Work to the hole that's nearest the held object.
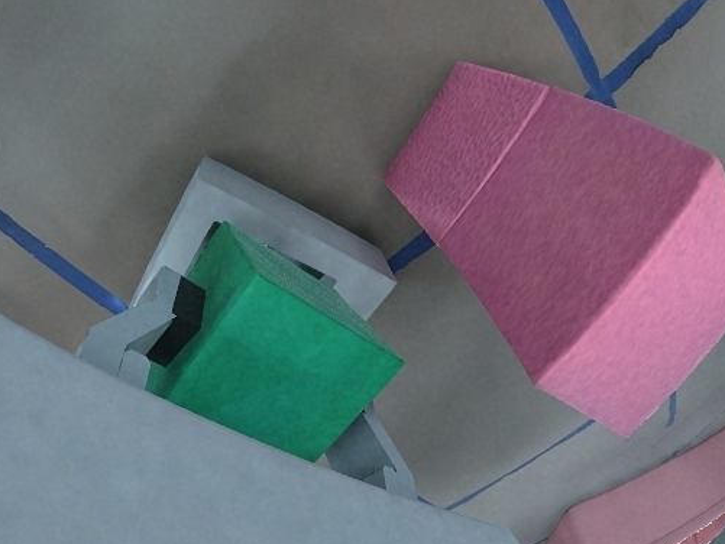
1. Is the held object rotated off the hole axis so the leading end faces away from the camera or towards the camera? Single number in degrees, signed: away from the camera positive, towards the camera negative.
12
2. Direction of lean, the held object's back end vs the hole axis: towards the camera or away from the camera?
towards
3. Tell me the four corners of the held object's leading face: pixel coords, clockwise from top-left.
(224, 218), (337, 291), (253, 401), (141, 346)
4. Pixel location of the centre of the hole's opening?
(241, 307)
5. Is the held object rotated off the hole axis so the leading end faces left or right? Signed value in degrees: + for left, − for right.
8
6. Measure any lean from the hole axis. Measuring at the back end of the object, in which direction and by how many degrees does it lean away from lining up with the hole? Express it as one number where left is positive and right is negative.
-8°
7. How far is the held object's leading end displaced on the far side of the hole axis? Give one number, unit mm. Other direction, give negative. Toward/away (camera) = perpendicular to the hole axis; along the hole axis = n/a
-10.1
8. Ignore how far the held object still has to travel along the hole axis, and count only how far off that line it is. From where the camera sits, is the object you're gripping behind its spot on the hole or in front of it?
In front
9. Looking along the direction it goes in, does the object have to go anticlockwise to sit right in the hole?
Yes
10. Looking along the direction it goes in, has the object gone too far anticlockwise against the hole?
No
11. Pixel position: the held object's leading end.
(240, 319)
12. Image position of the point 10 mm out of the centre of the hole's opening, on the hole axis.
(241, 323)
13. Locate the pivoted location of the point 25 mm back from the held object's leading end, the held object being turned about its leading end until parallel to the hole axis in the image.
(239, 370)
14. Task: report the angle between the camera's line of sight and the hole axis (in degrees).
36
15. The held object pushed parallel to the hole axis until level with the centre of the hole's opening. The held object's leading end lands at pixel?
(240, 285)
